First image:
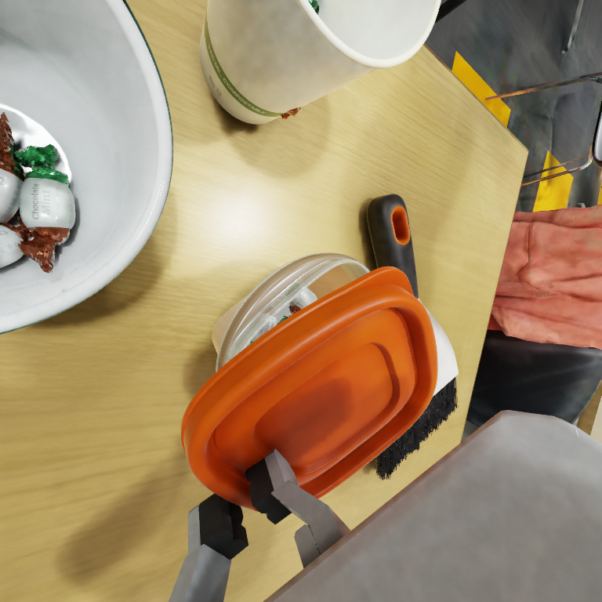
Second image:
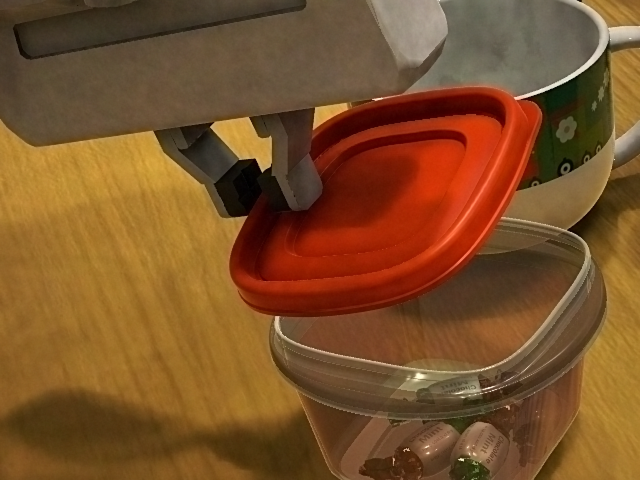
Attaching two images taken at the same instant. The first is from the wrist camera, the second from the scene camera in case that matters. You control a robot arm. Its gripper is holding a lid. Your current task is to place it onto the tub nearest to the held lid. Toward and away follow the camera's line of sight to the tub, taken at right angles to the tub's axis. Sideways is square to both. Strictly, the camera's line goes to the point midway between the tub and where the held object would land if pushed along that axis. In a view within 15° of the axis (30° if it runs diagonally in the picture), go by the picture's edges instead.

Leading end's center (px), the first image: (329, 397)
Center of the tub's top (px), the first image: (335, 366)
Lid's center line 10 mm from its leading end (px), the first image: (340, 414)
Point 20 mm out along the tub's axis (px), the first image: (359, 379)
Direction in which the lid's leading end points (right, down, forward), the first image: [-0.44, -0.48, 0.76]
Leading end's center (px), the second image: (391, 204)
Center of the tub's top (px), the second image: (432, 285)
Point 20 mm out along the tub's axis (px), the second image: (425, 240)
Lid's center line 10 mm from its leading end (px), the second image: (379, 185)
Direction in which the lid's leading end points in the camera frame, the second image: [0.47, 0.72, 0.51]
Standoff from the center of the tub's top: 25 mm
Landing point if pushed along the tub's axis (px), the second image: (400, 260)
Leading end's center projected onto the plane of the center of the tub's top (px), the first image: (300, 377)
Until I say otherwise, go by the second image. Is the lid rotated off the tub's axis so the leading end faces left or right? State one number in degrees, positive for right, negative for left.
19
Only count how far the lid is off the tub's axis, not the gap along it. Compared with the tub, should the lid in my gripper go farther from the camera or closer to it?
It should go closer to the camera.
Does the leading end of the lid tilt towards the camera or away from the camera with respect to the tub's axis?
Away
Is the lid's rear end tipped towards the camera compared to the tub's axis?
Yes
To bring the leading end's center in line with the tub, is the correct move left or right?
Right
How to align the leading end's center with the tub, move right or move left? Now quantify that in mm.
11 mm right
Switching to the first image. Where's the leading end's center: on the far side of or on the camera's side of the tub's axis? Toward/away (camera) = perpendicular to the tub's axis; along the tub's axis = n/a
Camera's side
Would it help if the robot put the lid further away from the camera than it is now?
Yes
